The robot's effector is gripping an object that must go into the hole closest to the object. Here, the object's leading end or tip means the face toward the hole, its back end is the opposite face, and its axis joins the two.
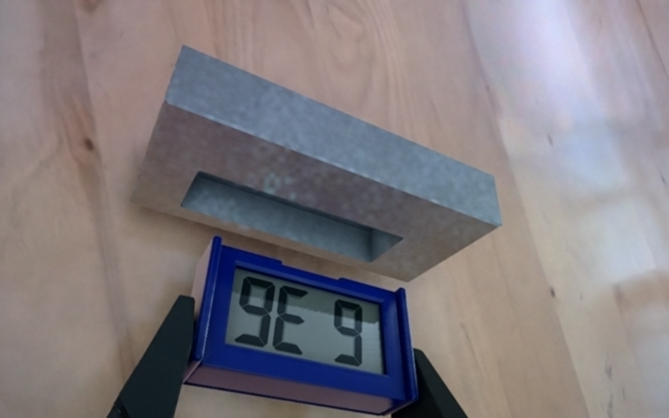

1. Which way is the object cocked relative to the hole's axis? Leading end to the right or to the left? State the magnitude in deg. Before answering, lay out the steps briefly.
Leading end at (305, 276)
30 mm back along its center line: (302, 375)
If it were straight, that would be at (297, 379)
The difference has a component of 4.5 px to the right
At about 3.82 px/mm, that's 4.5 / 3.82 = 1.2 mm
Its back end leans asin(1.2 / 30) = 2° that way, so its leading end points to the left
So: left, 2°
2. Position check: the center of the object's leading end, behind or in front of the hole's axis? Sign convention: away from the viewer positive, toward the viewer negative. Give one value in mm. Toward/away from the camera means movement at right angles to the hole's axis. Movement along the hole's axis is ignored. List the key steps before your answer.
Leading end at (305, 276), hole at (295, 222)
Gap along the axis ≈ 11.8 mm
Pushed straight in, it lands at (308, 242)
Its miss has a component of 18.2 px away from the viewer
Scale that way ≈ 1.69 px/mm
Offset = 18.2 / 1.69 = 10.8 mm
So: 10.8
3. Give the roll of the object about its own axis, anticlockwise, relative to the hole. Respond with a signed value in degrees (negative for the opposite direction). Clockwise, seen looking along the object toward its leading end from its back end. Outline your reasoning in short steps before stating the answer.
Across its leading end, its midline runs from (205, 249) to (391, 299)
Matched to the hole, that would run from (205, 249) to (390, 299)
So it's rolled about 1° anticlockwise
So: 1
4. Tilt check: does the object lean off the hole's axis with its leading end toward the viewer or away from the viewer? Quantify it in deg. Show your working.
Leading end at (305, 276)
30 mm back along its center line: (302, 375)
If it were straight, that would be at (297, 379)
The difference has a component of 3.3 px toward the viewer
At about 1.02 px/mm, that's 3.3 / 1.02 = 3.2 mm
Its back end leans asin(3.2 / 30) = 6° that way, so its leading end points away from the viewer
So: away, 6°
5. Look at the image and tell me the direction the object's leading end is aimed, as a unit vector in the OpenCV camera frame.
[-0.01, -0.77, 0.64]
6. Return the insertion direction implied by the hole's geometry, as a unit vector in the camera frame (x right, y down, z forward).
[0.04, -0.83, 0.55]
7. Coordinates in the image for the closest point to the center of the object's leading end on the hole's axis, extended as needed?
(292, 258)
